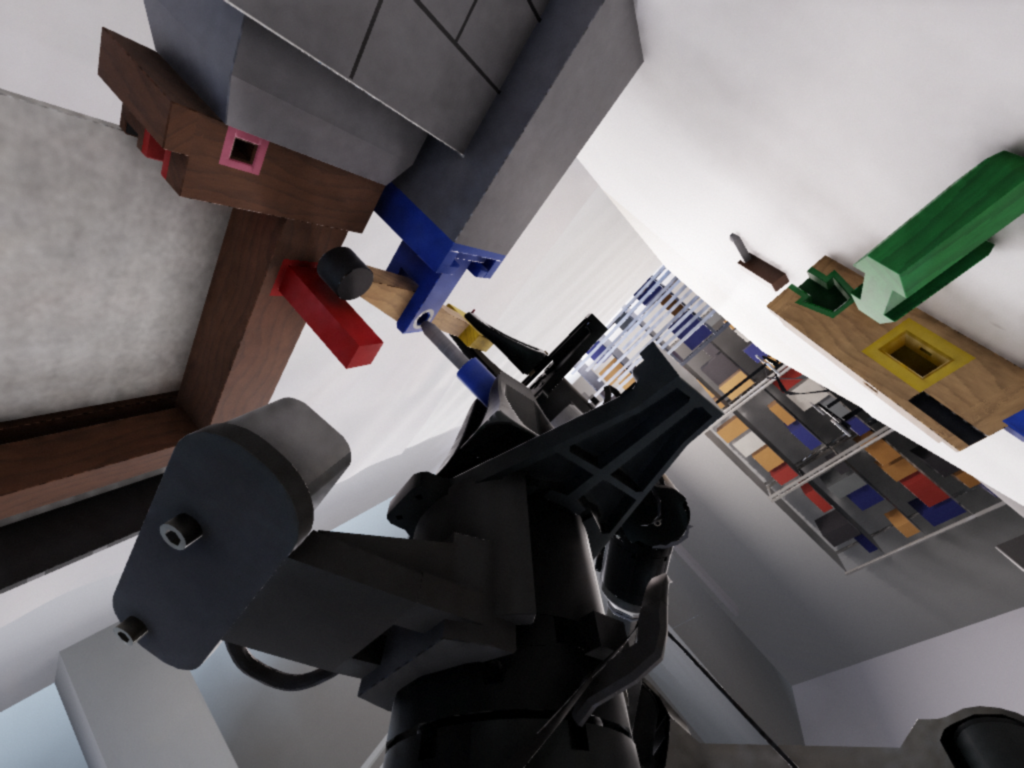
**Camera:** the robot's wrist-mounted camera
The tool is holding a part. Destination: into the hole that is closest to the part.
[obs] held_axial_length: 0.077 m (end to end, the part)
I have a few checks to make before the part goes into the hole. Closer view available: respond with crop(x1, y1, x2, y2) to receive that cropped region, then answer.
crop(390, 260, 490, 360)
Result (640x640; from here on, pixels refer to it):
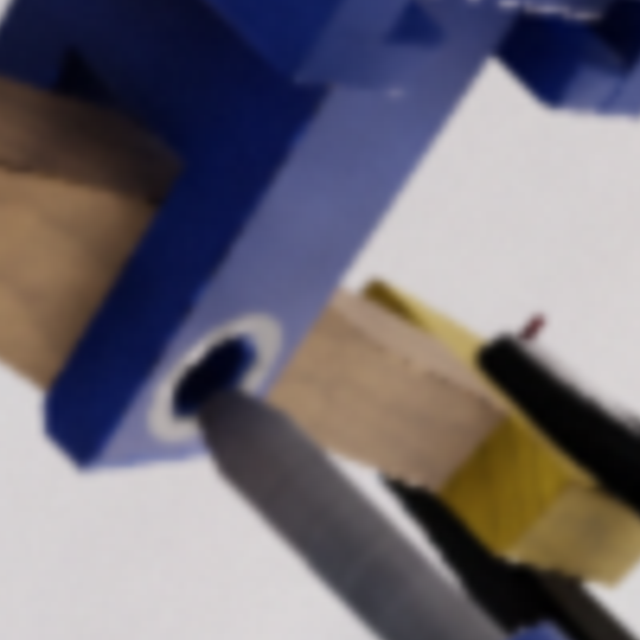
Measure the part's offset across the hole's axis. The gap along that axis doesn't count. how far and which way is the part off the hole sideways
1.6 mm left
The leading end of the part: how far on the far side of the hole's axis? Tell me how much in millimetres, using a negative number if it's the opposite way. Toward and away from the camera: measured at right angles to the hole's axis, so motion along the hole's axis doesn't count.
-7.3
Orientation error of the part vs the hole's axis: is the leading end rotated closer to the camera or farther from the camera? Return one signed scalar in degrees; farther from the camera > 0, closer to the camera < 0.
-4
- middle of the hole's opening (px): (215, 378)
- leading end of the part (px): (214, 403)
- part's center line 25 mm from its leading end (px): (411, 607)
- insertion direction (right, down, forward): [-0.70, -0.70, 0.16]
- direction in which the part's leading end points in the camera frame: [-0.70, -0.71, 0.09]
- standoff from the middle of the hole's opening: 5.2 mm
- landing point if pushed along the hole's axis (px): (175, 363)
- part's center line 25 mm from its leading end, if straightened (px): (408, 601)
